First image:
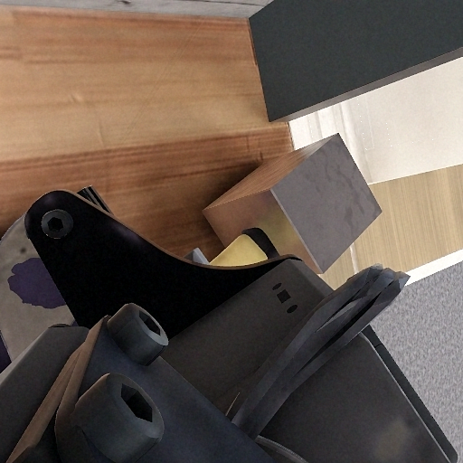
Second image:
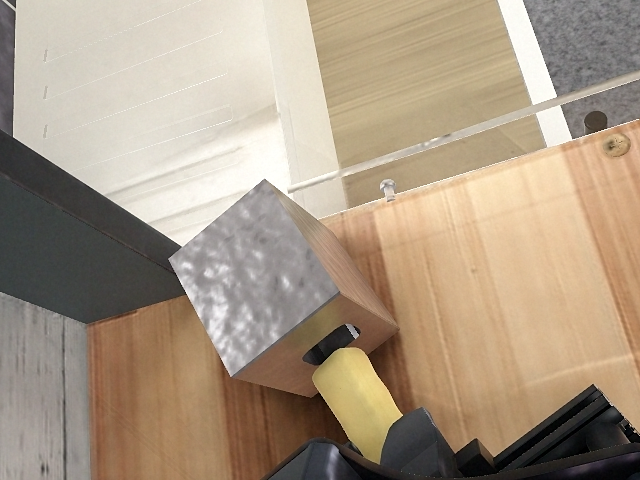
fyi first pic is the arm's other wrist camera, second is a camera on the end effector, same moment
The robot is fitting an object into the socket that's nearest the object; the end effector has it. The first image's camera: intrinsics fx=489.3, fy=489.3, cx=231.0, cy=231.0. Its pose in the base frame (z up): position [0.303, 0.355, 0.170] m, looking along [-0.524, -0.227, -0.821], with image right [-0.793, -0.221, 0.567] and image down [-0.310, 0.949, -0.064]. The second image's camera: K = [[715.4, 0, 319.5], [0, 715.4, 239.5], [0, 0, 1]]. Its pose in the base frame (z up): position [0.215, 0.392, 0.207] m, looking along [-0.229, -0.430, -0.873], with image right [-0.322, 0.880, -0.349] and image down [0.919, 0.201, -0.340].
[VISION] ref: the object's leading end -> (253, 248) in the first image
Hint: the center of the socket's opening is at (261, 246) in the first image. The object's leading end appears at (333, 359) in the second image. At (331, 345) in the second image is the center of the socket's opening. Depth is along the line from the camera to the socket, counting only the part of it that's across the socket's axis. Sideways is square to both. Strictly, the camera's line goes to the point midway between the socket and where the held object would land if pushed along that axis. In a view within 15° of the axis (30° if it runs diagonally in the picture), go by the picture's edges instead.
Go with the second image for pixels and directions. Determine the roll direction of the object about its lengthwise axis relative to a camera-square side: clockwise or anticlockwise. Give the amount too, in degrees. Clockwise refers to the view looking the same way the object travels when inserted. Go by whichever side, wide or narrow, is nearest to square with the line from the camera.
Anticlockwise, 34°
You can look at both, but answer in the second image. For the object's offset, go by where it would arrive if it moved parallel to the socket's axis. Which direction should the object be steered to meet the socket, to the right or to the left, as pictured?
It should be steered to the right.
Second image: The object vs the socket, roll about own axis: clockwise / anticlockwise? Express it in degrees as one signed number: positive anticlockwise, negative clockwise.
+20
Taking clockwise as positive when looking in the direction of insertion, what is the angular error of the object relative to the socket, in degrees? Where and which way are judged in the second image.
-20°
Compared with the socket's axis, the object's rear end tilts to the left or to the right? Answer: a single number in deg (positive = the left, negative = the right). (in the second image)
-1
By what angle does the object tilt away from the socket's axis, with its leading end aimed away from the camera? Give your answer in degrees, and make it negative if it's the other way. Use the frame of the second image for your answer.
-1
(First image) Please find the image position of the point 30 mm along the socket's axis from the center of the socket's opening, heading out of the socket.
(206, 296)
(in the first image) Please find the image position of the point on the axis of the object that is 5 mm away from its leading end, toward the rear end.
(244, 256)
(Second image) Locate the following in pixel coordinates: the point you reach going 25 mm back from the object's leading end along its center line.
(384, 438)
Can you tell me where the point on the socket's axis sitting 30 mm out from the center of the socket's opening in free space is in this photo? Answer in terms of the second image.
(391, 439)
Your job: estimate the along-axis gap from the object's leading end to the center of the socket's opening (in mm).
3.8 mm
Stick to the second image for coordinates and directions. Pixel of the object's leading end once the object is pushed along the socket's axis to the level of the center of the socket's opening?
(326, 348)
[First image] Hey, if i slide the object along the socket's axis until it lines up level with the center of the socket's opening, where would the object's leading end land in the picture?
(260, 243)
